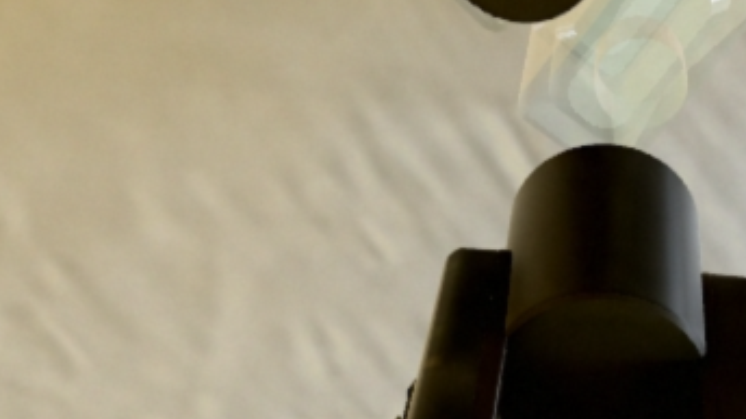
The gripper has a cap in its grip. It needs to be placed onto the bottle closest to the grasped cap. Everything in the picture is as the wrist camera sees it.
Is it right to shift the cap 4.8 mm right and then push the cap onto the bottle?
Not yet. Swing the cap's back end 7° closer to the camera, pivoting on its leading end. Then make that move, and slide it straight on.
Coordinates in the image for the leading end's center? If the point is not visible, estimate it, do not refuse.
(605, 228)
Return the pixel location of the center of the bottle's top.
(641, 83)
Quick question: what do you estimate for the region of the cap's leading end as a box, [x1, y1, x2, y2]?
[510, 143, 698, 307]
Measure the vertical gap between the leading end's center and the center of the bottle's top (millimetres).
49.0 mm
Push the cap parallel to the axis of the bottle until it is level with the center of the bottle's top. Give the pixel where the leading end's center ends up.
(605, 85)
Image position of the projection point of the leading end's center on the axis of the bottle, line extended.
(652, 227)
